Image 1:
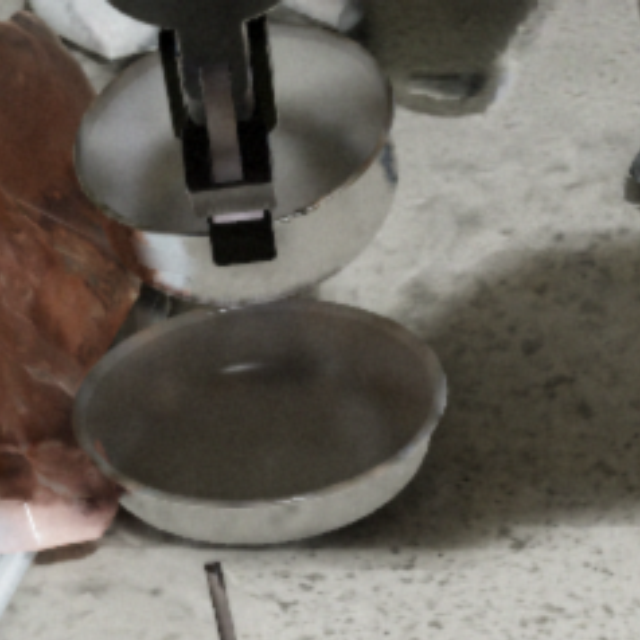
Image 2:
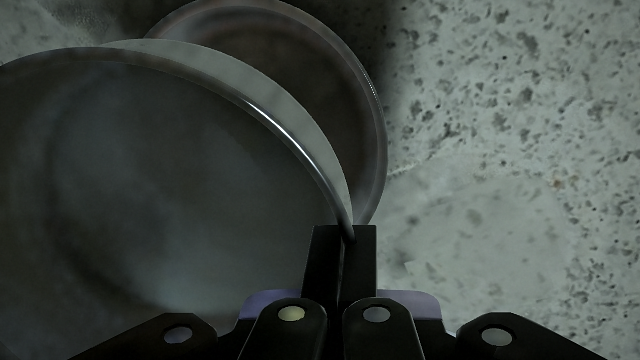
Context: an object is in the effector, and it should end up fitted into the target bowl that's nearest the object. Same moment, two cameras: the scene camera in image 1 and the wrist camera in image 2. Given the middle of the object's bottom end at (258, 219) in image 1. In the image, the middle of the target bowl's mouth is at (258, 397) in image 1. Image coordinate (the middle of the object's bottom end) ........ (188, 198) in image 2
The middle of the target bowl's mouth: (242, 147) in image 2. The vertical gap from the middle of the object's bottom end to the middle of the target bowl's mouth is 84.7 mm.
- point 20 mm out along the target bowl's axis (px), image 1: (253, 350)
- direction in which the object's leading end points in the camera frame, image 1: [0.17, 0.70, 0.69]
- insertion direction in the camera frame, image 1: [0.07, 0.81, 0.58]
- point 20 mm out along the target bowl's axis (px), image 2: (224, 159)
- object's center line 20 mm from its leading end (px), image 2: (165, 231)
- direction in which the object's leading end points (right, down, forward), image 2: [0.12, -0.42, 0.90]
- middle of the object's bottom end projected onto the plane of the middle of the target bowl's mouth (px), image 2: (279, 134)
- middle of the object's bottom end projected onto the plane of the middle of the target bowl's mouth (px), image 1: (279, 424)
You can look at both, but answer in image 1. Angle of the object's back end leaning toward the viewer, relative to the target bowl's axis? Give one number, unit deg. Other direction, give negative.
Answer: 8
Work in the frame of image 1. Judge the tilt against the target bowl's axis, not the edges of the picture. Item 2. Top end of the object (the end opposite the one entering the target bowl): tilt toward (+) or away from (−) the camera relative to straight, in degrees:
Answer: 8°
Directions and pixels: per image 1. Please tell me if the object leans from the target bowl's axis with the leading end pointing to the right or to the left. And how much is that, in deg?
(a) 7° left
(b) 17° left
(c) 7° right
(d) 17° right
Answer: c
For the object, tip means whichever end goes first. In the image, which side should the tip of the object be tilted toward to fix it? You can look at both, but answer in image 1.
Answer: Left
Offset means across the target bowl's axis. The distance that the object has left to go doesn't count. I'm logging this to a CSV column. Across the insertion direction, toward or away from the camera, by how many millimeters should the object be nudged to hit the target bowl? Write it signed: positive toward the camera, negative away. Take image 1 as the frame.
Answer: -18
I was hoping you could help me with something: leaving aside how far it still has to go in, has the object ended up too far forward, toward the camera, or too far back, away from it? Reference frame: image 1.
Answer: forward
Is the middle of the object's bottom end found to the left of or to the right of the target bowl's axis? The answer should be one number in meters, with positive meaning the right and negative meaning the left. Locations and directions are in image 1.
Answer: 0.006
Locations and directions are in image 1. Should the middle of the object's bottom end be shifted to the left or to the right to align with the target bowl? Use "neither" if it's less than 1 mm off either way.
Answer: left
